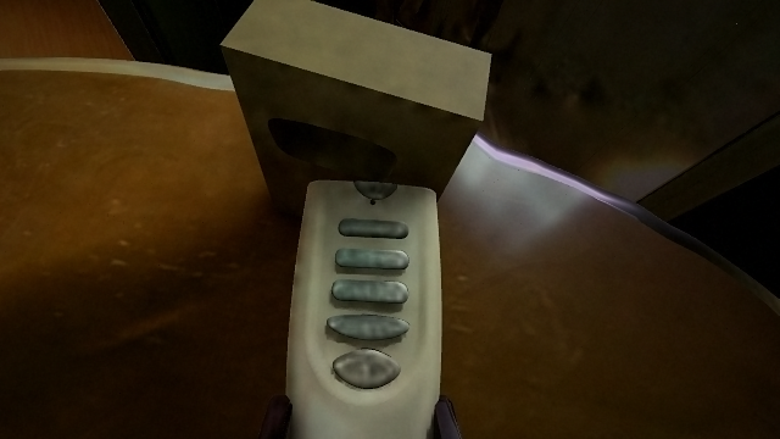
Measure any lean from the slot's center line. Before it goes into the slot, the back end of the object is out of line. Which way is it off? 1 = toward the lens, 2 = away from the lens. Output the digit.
2
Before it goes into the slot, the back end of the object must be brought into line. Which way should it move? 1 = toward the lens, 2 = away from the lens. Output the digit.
1
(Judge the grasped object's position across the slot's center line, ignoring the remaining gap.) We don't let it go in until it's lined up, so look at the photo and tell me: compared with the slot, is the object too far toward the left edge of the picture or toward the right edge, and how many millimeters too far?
Toward the right edge, 20 mm
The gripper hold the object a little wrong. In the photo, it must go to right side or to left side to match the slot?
Left side
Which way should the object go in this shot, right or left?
It should go left.
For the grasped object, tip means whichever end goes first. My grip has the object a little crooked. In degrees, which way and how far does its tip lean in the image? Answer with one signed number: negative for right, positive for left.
14°
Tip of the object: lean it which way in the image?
Right
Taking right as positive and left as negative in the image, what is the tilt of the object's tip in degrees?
-14°
